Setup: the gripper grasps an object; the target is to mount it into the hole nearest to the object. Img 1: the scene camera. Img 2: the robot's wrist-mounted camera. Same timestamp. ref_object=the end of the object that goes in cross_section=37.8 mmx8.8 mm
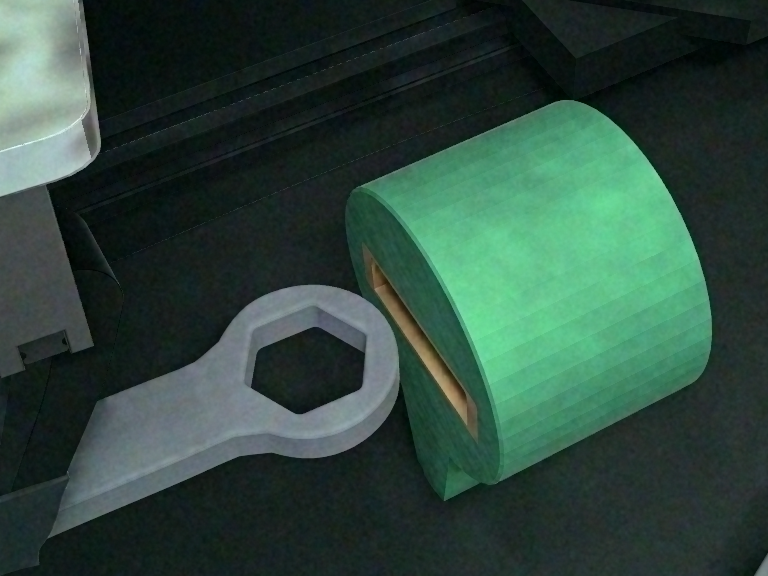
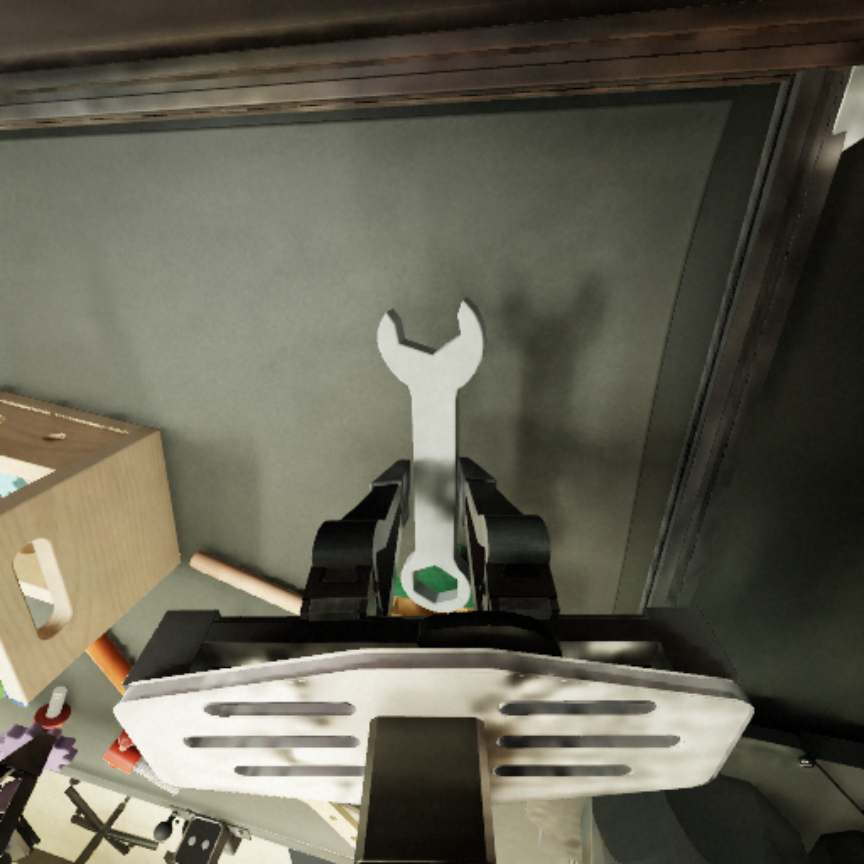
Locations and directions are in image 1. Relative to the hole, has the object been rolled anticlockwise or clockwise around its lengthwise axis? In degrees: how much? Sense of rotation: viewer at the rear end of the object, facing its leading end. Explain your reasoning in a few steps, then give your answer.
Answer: Across its leading end, its midline runs from (373, 307) to (405, 358)
Matched to the hole, that would run from (373, 307) to (404, 357)
So it's rolled about 1° clockwise
=> 1° clockwise
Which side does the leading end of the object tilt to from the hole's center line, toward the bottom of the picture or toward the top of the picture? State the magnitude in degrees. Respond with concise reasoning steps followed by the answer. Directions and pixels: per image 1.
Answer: Leading end at (388, 332)
50 mm back along its center line: (165, 428)
If it were straight, that would be at (168, 434)
The difference has a component of 7.2 px toward the top of the picture
At about 5.0 px/mm, that's 7.2 / 5.0 = 1.4 mm
Its rear end leans asin(1.4 / 50) = 2° that way, so its leading end points toward the bottom of the picture
=> 2° down
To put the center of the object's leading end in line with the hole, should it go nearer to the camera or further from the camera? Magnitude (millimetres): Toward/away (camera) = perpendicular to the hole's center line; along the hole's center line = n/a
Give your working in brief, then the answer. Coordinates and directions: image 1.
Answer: Image 1: leading end at (388, 332), hole at (417, 338)
Image 2: leading end at (437, 606), hole at (429, 611)
Let g be the gap along the axis, d the offset away from image 1's camera, and s the offset downward in image 1
s ≈ -3.7 mm
In image 1 it looks 4.9 mm out along the axis: 0.97 g + 0.25 d = 4.9
In image 2 it looks 4.7 mm across the axis (right is positive): 0.76 d - 0.65 s = 4.7
Solving: g = 4.3 mm, d = 3.0 mm
=> 3.0 mm nearer
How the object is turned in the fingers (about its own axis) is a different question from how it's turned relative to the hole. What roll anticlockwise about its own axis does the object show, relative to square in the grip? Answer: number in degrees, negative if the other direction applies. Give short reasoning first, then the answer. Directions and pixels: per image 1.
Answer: Across its leading end, its midline runs from (373, 307) to (405, 358)
Square in the fingers, that would run from (374, 312) to (404, 352)
So it's rolled about 14° clockwise
=> -14
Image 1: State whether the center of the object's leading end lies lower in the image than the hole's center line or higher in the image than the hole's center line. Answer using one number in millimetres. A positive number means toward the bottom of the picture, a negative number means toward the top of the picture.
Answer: -3.7
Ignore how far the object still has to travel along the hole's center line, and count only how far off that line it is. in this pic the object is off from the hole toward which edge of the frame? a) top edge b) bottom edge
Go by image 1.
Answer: a
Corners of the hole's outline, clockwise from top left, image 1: (370, 255), (466, 394), (467, 426), (374, 289)
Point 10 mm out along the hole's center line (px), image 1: (375, 358)
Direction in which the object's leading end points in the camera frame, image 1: [0.89, -0.38, 0.25]
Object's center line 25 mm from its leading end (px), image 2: (437, 571)
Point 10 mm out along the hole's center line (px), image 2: (428, 597)
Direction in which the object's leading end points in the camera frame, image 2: [0.01, 0.90, 0.44]
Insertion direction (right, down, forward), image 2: [0.03, 0.91, 0.42]
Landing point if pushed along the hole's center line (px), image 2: (437, 611)
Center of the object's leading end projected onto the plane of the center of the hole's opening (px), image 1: (406, 323)
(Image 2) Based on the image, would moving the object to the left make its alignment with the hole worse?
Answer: No
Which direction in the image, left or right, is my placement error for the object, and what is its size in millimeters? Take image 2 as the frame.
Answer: Right, 4.7 mm
